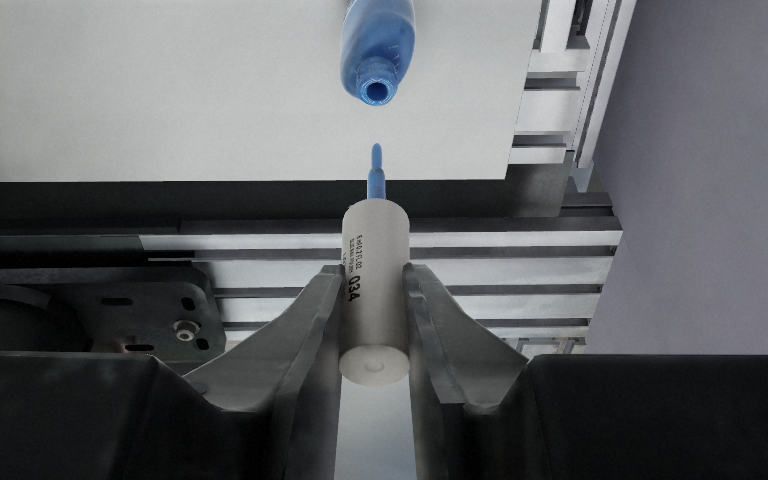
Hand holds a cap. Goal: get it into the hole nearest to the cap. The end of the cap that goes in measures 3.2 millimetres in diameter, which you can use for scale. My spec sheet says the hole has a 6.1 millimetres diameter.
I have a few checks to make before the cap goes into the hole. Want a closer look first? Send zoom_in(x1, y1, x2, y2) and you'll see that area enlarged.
zoom_in(290, 50, 460, 220)
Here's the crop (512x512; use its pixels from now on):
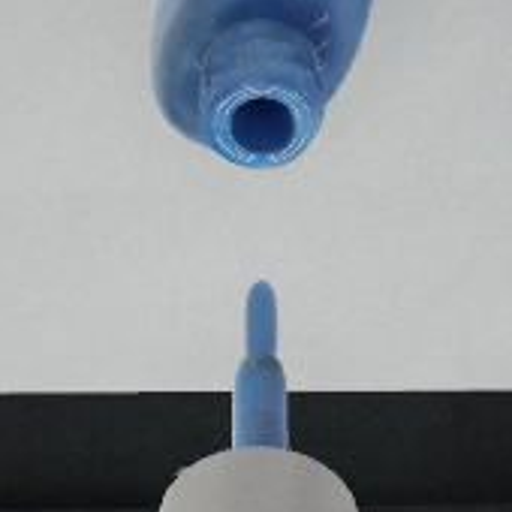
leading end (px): (261, 285)
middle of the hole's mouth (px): (262, 126)
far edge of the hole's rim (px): (262, 153)
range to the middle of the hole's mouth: 20.1 cm
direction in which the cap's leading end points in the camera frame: [0.00, -0.68, 0.73]
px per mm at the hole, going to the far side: 8.6
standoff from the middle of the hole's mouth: 19 mm
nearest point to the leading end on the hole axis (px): (262, 235)
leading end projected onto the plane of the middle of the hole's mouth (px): (261, 175)
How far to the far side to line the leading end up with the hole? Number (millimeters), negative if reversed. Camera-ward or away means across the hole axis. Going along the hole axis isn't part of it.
-6
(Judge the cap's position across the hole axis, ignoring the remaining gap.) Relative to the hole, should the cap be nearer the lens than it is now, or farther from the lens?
Nearer
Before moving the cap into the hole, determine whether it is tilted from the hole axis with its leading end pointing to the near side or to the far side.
far side
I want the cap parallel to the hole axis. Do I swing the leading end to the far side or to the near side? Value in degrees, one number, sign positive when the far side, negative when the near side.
-2
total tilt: 2°
